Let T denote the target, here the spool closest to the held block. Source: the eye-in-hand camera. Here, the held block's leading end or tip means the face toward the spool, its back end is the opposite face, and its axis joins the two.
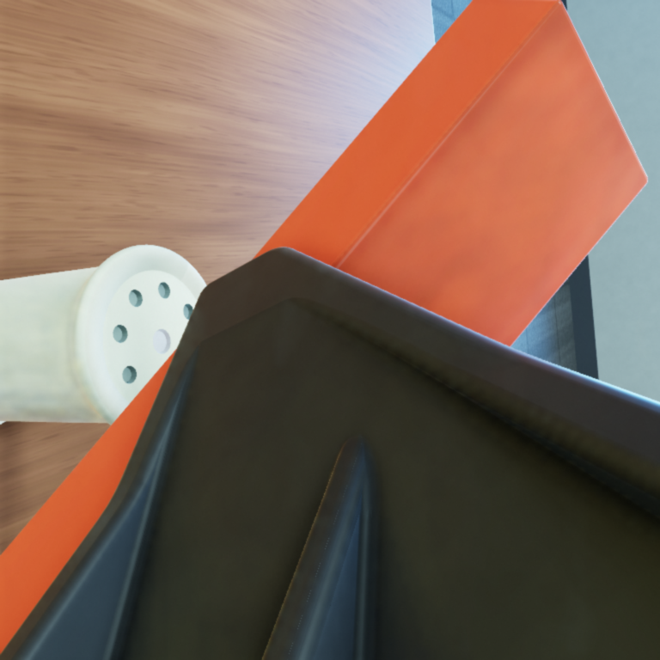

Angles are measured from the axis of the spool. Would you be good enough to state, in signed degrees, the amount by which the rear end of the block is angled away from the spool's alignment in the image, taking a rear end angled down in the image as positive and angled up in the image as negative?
+25°
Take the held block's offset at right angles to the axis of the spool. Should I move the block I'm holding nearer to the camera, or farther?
I should move it farther.
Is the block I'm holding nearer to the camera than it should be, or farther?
It's nearer than it should be.
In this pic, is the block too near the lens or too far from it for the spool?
Too near
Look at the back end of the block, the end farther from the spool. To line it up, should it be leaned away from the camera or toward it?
Away
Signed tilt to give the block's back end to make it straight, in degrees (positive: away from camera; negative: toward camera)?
+28°
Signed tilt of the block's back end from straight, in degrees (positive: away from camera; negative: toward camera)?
-28°
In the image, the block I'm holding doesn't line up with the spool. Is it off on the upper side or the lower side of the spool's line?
lower
